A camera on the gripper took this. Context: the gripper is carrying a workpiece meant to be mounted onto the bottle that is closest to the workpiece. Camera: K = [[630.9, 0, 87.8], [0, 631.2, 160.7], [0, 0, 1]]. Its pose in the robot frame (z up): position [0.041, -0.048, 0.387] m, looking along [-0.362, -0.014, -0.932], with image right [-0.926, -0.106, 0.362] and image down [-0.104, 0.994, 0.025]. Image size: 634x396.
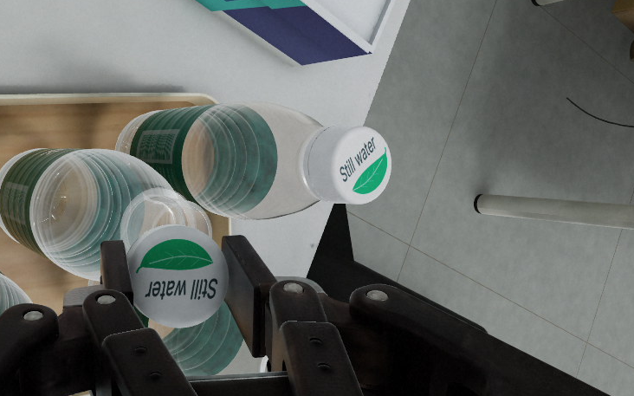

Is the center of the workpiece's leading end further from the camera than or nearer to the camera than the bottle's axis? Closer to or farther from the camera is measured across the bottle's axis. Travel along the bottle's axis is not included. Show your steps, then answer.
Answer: Leading end at (171, 273), bottle at (181, 236)
Gap along the axis ≈ 11.0 mm
Pushed straight on, it lands at (156, 267)
Its miss has a component of 14.6 px nearer to the camera
Scale that way ≈ 2.5 px/mm
Offset = 14.6 / 2.5 = 5.8 mm
So: nearer

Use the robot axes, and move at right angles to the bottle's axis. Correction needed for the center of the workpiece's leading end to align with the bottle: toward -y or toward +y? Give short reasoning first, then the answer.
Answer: Move toward the bottom of the picture ≈ -13.2 mm, along [0.23, 0.97, 0.00]
Move further from the camera ≈ 5.9 mm, along [-0.97, 0.23, 0.00]
y: -13.2 × 0.97 + 5.9 × 0.23 = -11.4 mm
So: -y

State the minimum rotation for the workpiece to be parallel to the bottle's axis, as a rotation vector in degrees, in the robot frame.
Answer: [-6, -22, 0]

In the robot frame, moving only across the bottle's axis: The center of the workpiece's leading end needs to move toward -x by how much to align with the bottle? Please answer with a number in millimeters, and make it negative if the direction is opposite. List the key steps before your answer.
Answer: Move toward the bottom of the picture ≈ -13.2 mm, along [0.23, 0.97, 0.00]
Move further from the camera ≈ 5.9 mm, along [-0.97, 0.23, 0.00]
x: -13.2 × 0.23 + 5.9 × -0.97 = -8.8 mm
So: 8.8

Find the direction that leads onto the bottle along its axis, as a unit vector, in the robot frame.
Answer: [0.00, 0.00, -1.00]

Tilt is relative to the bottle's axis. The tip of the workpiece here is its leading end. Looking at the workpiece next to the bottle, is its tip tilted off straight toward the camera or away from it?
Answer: Its tip is tilted off away from the camera.

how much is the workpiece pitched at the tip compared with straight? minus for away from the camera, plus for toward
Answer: -23°

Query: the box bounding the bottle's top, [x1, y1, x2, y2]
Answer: [149, 200, 212, 271]

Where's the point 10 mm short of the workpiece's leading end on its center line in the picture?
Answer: (176, 275)

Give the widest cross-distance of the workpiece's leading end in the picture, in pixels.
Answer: 100

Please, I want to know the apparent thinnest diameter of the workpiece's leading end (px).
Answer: 97

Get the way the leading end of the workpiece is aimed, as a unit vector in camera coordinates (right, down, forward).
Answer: [0.00, 0.12, 0.99]
